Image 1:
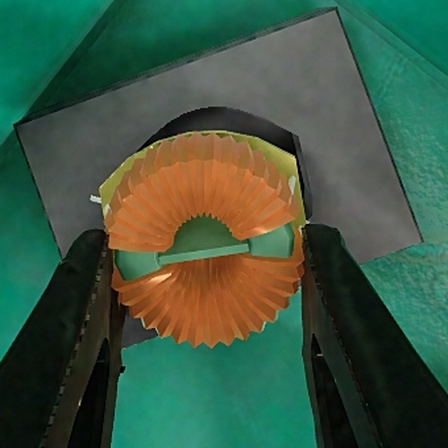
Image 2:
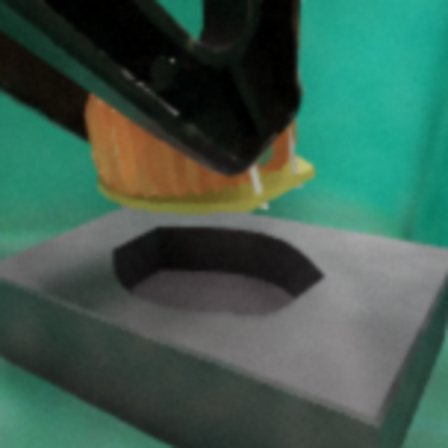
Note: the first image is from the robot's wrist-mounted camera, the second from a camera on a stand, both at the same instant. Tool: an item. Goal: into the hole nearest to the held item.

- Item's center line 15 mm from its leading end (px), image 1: [201, 254]
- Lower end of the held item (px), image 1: [201, 213]
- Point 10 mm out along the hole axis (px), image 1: [219, 206]
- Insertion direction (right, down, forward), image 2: [0.05, 0.91, 0.40]
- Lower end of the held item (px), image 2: [195, 180]
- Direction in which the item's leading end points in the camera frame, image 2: [0.14, 0.89, 0.43]
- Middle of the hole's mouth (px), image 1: [217, 190]
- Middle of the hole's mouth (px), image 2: [210, 262]

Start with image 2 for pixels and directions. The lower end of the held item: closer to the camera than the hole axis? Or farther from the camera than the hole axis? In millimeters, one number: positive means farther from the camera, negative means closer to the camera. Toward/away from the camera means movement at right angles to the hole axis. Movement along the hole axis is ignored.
2.4

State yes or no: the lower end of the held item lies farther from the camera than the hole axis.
Yes
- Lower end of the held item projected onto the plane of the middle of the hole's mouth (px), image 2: [197, 256]
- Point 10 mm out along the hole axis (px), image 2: [209, 204]
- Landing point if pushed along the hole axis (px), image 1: [200, 191]

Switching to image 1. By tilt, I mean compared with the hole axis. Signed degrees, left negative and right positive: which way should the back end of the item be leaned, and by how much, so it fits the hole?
+2°

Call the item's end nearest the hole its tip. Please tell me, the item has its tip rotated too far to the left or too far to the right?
Too far to the right.
